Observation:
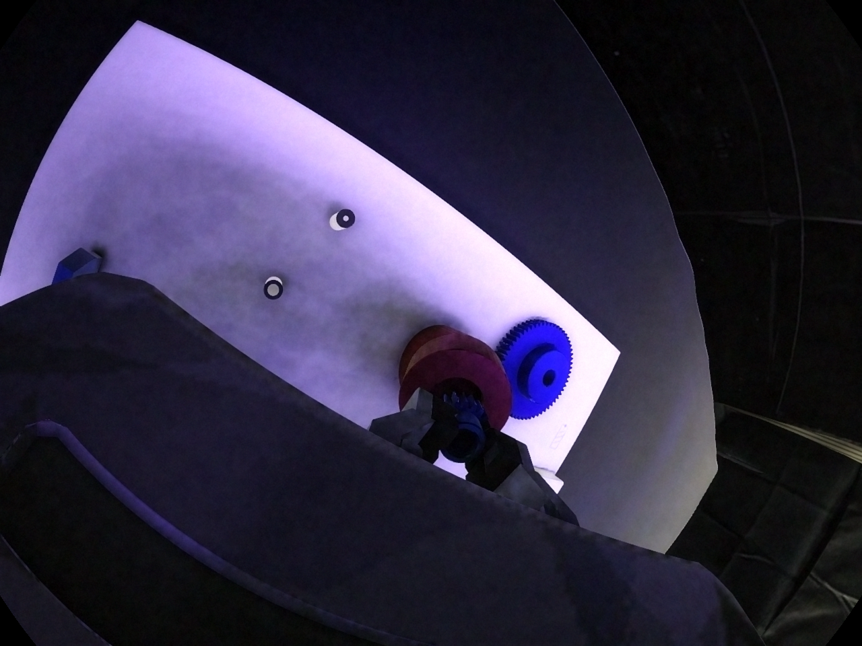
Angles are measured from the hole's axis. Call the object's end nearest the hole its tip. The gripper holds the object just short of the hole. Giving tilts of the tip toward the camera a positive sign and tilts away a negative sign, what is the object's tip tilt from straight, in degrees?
-4°
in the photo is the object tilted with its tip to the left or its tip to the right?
left
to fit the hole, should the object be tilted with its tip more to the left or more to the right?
right
